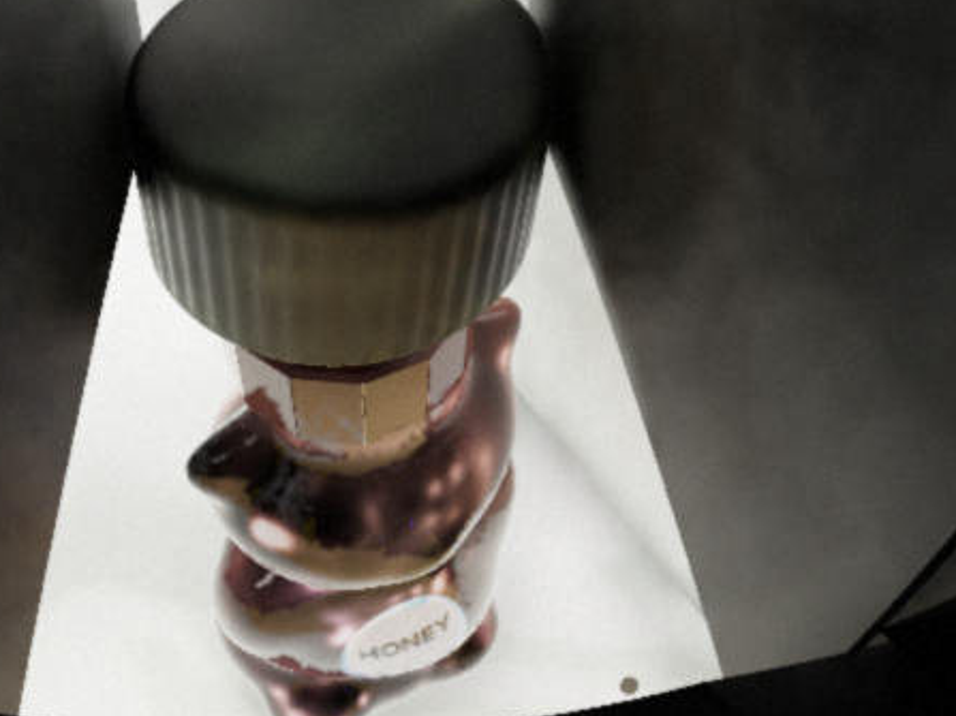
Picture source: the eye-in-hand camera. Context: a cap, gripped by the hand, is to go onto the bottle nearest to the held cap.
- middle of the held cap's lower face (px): (340, 204)
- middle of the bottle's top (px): (342, 274)
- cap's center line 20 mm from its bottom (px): (336, 52)
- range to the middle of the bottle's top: 13.9 cm
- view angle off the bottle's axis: 38 degrees
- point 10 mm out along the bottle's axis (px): (340, 224)
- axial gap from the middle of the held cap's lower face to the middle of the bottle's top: 30.8 mm
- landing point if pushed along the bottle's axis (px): (349, 372)
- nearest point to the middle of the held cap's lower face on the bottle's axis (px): (333, 100)

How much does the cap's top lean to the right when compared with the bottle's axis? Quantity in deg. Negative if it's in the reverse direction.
1

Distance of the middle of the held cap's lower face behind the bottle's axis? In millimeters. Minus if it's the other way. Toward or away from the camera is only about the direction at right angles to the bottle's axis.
-15.1

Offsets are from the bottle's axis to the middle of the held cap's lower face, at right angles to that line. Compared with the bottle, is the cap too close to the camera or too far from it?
Too close
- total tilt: 2 degrees
